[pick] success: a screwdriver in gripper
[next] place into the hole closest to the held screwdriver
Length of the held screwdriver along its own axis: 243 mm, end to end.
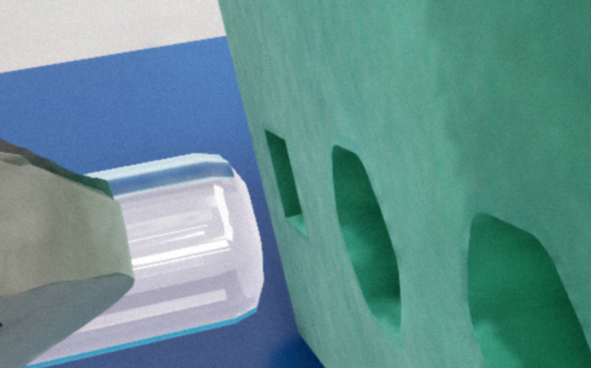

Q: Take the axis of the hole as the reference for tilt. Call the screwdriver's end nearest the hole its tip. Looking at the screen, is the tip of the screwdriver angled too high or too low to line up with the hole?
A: Too low

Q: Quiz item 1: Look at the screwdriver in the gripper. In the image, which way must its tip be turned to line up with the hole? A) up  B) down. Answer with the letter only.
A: A

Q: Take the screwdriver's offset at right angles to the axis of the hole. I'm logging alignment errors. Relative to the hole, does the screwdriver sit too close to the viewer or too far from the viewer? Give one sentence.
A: It sits too close to the viewer.

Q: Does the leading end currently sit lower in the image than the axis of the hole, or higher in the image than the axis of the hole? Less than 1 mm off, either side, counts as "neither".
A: higher

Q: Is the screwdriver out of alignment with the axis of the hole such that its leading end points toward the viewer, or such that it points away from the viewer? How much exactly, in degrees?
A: away, 2°

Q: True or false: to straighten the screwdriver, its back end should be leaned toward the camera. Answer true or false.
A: false

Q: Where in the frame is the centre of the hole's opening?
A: (364, 238)

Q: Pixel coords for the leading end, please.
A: (251, 229)

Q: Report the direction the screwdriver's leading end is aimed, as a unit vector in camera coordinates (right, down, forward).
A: [0.96, -0.20, 0.21]

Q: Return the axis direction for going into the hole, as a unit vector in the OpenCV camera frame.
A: [0.95, -0.27, 0.18]

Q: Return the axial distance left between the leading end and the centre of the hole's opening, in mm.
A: 16.9 mm

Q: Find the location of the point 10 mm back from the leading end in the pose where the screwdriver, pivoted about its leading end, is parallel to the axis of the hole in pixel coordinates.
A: (177, 250)

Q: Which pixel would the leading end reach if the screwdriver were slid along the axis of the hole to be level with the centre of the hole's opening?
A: (371, 195)
